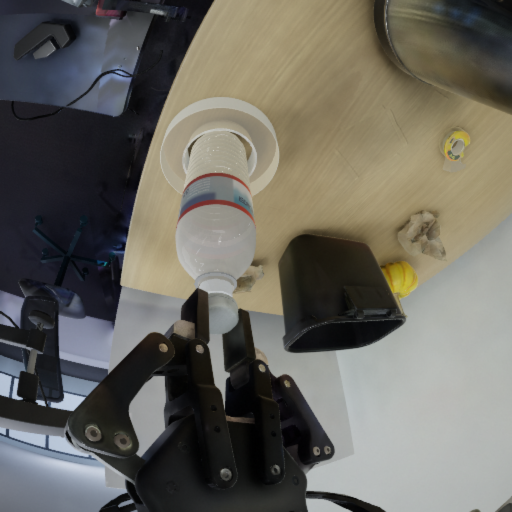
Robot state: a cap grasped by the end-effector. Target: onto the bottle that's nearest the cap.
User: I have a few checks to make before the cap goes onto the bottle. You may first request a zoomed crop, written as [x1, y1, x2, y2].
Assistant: [160, 260, 260, 360]
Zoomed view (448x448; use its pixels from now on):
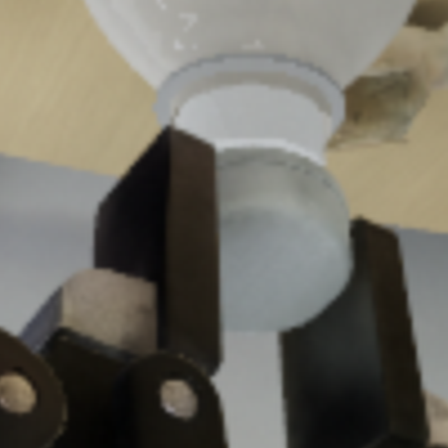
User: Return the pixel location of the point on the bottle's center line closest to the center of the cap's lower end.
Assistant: (250, 217)
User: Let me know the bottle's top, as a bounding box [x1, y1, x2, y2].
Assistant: [175, 137, 326, 208]
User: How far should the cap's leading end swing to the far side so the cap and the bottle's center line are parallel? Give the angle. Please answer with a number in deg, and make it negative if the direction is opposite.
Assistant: -19
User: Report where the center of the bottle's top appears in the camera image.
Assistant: (250, 175)
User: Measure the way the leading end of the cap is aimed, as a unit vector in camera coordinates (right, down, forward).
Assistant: [-0.17, -0.55, 0.82]
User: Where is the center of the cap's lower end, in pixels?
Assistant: (250, 217)
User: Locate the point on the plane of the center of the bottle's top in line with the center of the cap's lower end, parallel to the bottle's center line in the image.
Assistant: (250, 174)
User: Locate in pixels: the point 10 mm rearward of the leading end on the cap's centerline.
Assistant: (254, 268)
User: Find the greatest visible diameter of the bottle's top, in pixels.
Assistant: 150 px
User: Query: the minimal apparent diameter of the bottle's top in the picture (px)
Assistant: 71 px
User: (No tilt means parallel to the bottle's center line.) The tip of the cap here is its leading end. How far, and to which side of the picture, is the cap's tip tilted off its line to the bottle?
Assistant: 2° to the left
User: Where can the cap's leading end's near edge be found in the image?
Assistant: (248, 144)
